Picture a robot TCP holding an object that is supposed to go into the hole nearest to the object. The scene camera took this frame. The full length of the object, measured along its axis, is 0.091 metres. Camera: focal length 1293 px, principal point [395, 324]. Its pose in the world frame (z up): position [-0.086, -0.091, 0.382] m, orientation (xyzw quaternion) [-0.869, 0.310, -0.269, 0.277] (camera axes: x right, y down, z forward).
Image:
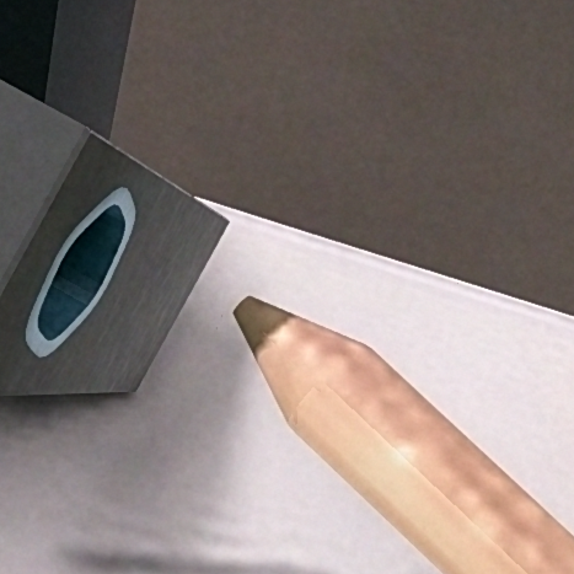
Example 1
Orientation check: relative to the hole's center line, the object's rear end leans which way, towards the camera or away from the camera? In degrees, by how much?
Towards, 3°

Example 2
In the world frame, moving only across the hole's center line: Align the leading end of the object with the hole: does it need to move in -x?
No

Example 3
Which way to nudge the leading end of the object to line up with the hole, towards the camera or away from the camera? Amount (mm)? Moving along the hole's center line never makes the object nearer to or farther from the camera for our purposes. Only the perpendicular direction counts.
Away, 10.2 mm

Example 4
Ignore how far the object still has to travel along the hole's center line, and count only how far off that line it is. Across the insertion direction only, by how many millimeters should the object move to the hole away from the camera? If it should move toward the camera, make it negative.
+10.2 mm

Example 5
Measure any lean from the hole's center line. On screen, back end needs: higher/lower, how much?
Higher, 14°

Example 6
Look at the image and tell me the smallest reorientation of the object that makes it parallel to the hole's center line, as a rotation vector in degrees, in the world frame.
[-7, -2, 12]

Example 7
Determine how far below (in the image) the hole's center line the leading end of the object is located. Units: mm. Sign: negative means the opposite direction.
-5.3

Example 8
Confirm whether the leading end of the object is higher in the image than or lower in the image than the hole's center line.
Higher

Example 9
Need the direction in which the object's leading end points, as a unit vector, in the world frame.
[-0.13, 0.98, 0.12]

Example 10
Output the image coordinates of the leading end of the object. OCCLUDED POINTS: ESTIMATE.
[241, 304]

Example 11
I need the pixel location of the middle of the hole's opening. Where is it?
[83, 273]

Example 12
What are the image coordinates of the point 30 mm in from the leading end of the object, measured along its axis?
[454, 505]

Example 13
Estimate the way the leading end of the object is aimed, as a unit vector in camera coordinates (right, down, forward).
[-0.73, -0.67, 0.14]

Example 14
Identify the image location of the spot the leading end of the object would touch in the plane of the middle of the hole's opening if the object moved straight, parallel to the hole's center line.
[81, 216]

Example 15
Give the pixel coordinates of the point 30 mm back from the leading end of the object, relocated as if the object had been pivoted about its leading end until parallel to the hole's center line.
[496, 446]
